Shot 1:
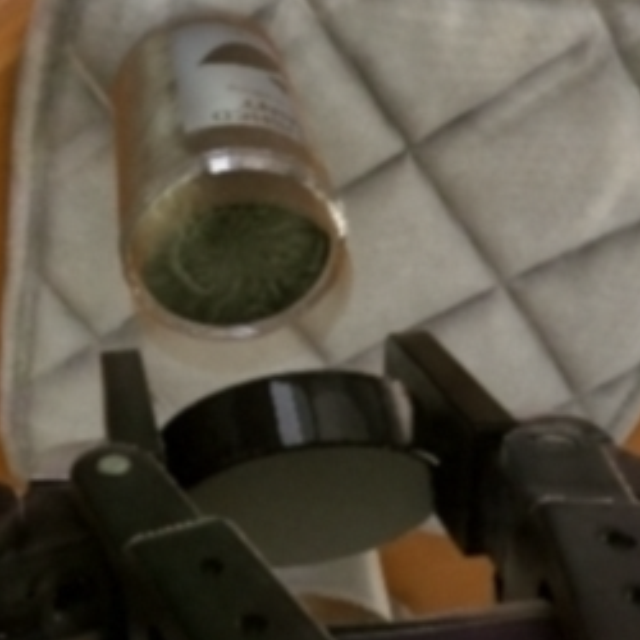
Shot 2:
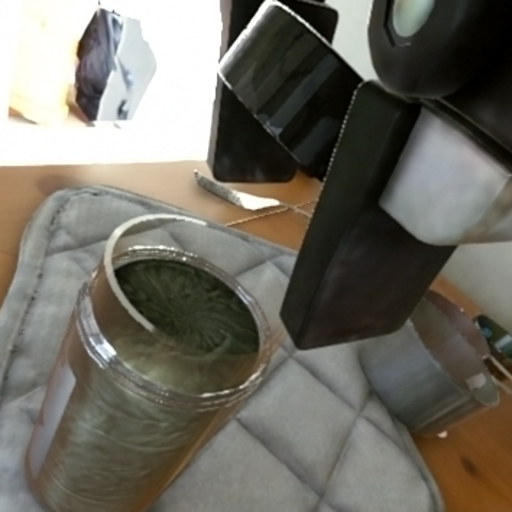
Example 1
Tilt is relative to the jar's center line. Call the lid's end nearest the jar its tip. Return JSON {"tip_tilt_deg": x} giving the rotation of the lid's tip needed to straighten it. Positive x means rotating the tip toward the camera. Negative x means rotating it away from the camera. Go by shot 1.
{"tip_tilt_deg": -15}
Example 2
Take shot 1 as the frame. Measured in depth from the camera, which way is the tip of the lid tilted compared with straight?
Toward the camera
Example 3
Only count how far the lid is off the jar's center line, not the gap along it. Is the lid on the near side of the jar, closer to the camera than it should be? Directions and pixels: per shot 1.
No
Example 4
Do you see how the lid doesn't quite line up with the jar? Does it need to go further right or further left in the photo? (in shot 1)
It needs to go further left.
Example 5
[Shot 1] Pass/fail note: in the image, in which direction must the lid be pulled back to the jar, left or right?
Left
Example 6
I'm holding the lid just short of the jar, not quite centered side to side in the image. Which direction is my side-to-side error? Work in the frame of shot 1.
Rightward.
